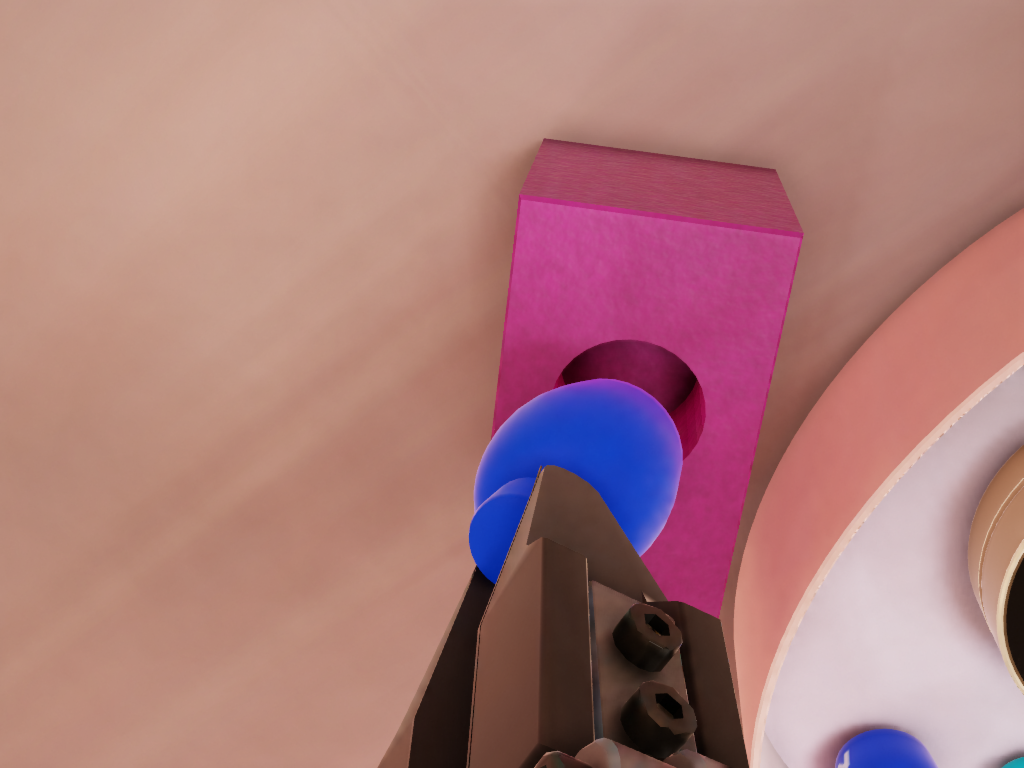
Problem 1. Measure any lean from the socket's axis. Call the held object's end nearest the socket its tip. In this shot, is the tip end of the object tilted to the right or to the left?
It's tilted to the right.
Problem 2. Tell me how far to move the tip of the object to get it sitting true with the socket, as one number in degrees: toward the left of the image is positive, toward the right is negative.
15°
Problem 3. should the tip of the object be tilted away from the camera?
no
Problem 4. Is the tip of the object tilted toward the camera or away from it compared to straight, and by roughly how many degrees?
Away from the camera, 8°
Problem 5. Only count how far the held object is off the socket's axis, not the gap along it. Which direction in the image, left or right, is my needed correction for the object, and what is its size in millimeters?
Right, 2.3 mm
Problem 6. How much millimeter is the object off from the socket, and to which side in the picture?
2.3 mm to the left
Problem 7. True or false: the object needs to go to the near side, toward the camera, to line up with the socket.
False
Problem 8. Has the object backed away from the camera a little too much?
No
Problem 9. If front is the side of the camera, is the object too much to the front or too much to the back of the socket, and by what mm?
Too much to the front, 5.9 mm.
